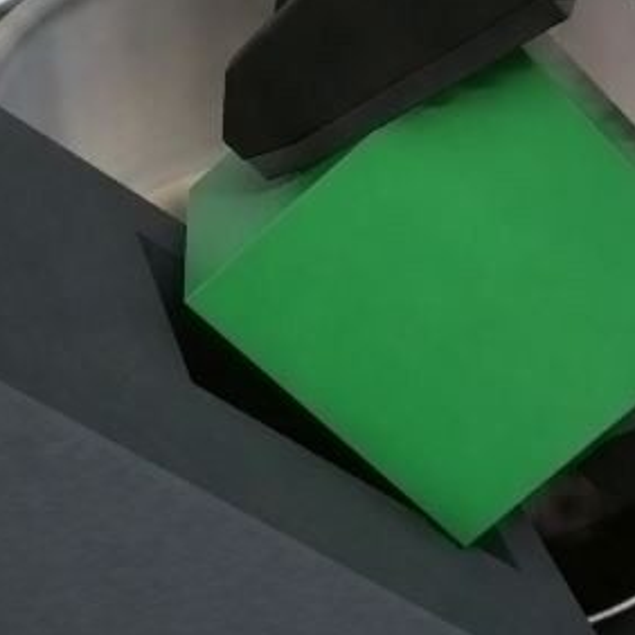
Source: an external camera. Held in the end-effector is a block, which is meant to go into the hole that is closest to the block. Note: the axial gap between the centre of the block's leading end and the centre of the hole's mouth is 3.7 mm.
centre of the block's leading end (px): (323, 365)
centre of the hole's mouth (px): (327, 400)
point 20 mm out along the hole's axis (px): (455, 251)
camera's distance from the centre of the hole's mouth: 19.3 cm
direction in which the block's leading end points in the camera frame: [-0.75, 0.64, 0.17]
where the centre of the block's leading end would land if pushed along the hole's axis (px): (300, 393)
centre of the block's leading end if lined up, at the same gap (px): (351, 373)

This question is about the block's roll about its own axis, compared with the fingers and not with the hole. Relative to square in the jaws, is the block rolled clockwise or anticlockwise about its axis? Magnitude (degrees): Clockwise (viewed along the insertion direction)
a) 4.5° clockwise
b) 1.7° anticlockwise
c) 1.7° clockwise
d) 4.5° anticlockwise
c

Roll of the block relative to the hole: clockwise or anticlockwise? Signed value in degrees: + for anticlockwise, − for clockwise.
-10.2

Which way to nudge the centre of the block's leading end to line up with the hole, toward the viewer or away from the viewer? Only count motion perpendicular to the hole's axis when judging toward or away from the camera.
away

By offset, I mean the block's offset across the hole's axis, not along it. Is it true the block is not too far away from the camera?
Yes

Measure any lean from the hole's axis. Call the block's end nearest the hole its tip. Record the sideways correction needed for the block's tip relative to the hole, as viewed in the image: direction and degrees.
Right, 8.1°

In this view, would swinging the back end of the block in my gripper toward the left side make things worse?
No

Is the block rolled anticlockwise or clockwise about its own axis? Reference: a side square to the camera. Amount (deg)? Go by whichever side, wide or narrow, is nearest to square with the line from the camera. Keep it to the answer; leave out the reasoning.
22.3° anticlockwise

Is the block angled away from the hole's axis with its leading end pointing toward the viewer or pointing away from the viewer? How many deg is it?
2.3° away

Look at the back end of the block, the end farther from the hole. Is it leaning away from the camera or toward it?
Toward it
